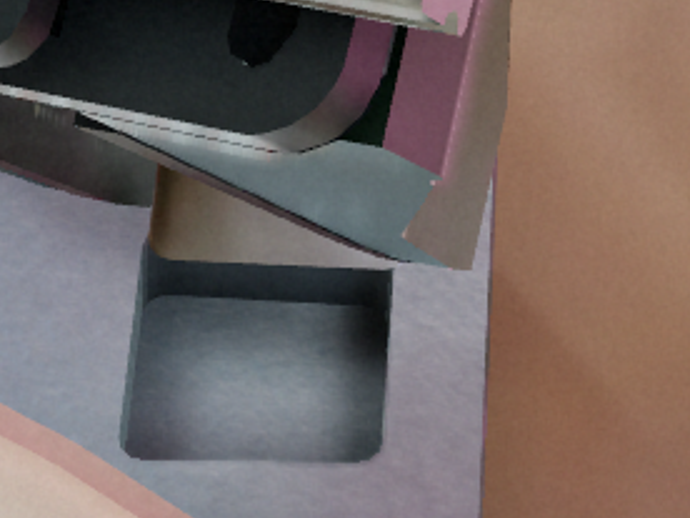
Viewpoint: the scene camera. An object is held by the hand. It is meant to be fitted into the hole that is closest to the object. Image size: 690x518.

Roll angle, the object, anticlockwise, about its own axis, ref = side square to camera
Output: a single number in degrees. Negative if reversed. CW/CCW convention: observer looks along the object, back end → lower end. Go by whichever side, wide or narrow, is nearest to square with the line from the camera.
+4

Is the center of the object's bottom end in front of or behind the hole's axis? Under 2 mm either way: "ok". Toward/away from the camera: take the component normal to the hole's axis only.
Behind

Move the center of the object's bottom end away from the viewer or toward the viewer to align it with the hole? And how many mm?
4 mm toward
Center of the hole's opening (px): [258, 346]
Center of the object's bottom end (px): [287, 152]
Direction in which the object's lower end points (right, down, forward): [-0.02, 0.63, 0.78]
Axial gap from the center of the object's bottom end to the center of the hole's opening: 20 mm
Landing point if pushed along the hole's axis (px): [279, 310]
